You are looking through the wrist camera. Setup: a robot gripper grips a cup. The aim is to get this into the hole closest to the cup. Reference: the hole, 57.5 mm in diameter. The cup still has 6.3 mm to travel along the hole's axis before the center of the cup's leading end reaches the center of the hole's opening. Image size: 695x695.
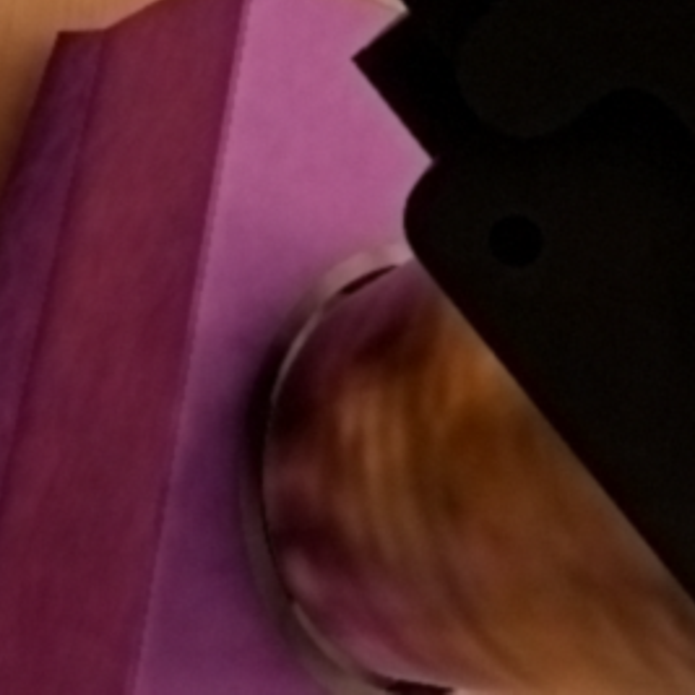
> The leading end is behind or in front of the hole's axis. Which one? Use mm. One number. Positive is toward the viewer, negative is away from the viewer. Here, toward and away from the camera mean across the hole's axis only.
7.7
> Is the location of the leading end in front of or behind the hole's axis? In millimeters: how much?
7.7 mm in front
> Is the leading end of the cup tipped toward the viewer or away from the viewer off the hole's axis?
Away
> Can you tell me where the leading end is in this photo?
(419, 469)
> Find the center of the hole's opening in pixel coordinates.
(432, 467)
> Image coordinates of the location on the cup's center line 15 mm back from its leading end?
(489, 454)
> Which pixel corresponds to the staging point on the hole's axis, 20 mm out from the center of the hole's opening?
(529, 445)
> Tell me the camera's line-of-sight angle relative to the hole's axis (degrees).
41
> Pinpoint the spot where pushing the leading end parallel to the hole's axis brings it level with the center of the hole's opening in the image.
(389, 475)
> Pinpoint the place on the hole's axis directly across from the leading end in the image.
(461, 460)
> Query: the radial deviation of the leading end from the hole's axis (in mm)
7.7
